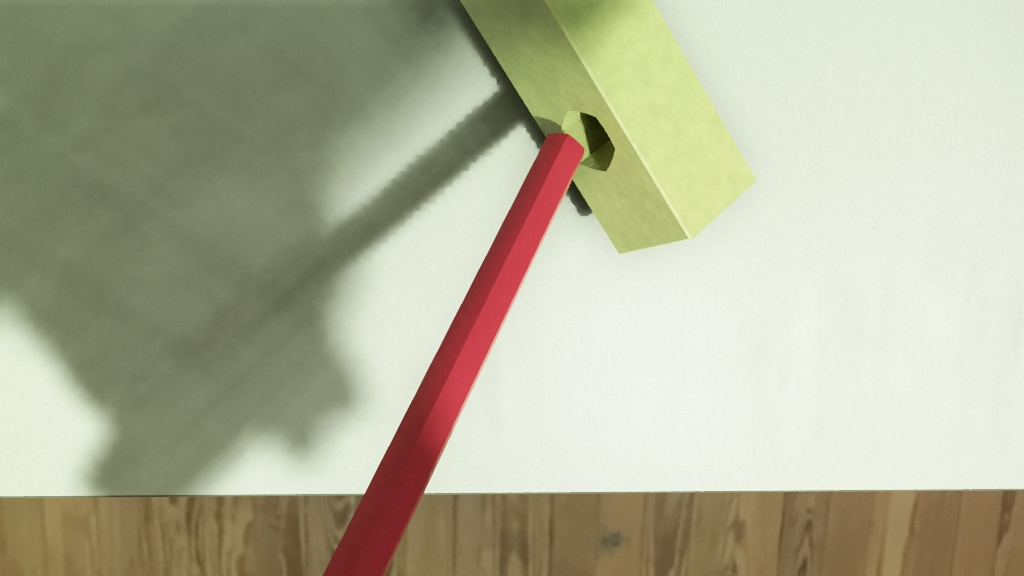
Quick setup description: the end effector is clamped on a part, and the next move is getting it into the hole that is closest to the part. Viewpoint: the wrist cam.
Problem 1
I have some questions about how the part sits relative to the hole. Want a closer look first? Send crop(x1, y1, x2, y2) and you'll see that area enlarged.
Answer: crop(430, 10, 690, 270)
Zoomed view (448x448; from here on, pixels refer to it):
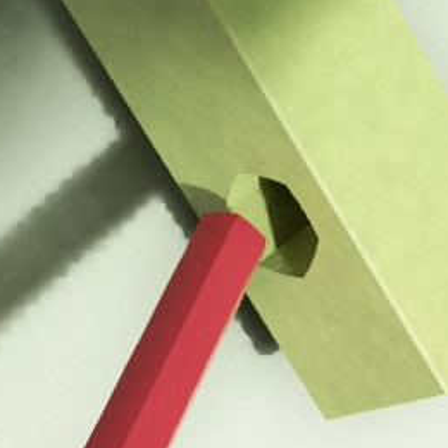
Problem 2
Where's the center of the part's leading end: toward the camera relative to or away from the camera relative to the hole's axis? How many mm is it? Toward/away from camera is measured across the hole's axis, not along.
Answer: Away, 2.9 mm
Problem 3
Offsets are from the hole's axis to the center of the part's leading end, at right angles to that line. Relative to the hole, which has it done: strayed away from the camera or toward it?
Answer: away
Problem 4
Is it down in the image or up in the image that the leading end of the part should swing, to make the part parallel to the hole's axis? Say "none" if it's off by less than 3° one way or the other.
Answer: Down
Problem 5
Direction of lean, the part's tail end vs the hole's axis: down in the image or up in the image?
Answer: Down
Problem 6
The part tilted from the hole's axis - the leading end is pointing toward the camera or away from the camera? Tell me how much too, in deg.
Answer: Away, 7.9°
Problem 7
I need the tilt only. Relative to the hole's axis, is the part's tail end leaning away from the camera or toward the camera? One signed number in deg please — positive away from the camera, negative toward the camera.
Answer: -7.9
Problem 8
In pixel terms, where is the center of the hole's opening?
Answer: [270, 226]
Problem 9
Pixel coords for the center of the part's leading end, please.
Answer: [231, 238]
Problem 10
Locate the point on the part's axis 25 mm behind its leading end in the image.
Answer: [146, 410]
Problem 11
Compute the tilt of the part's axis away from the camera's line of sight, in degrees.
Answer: 51.2°
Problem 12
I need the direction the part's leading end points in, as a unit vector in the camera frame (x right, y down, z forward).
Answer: [0.38, -0.79, 0.49]
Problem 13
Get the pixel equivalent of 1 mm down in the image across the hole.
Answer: 9.1
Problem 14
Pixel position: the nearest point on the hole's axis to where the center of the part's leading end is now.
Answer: [251, 240]
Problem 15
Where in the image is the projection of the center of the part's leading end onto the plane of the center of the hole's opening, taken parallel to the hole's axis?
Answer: [250, 224]
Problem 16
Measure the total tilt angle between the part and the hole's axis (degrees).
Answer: 22.4°
